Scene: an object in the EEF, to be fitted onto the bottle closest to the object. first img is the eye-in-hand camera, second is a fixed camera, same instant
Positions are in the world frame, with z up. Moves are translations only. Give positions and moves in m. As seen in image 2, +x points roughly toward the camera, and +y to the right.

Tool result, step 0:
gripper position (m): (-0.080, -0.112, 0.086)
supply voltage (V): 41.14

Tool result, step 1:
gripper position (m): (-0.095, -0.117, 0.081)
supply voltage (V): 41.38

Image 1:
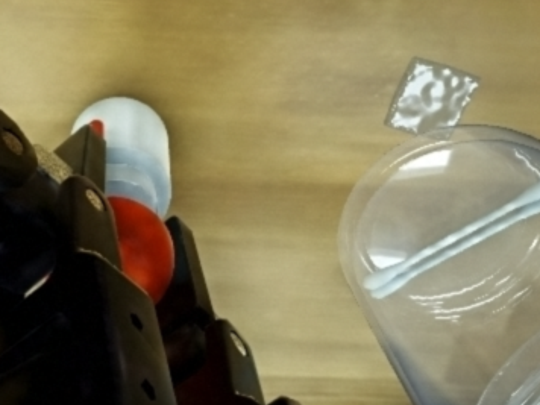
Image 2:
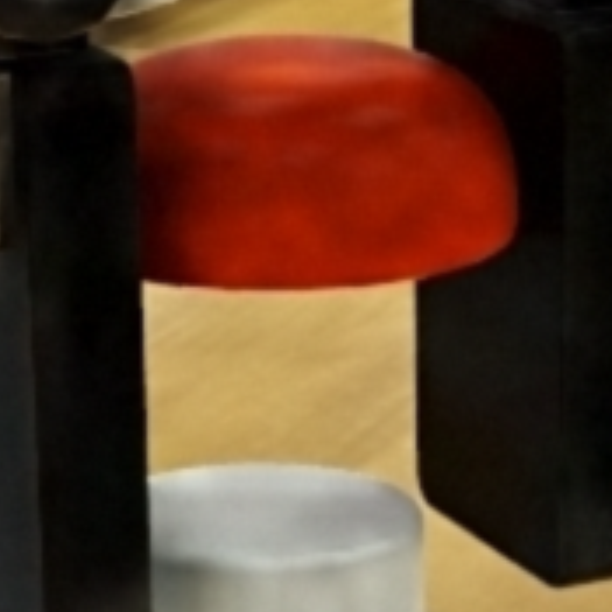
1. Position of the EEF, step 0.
(-0.080, -0.112, 0.086)
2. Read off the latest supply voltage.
41.38 V
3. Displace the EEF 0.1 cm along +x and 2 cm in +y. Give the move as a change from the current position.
(0.001, 0.020, 0.000)
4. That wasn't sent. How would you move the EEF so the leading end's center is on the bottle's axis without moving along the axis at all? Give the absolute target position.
(-0.094, -0.119, 0.081)
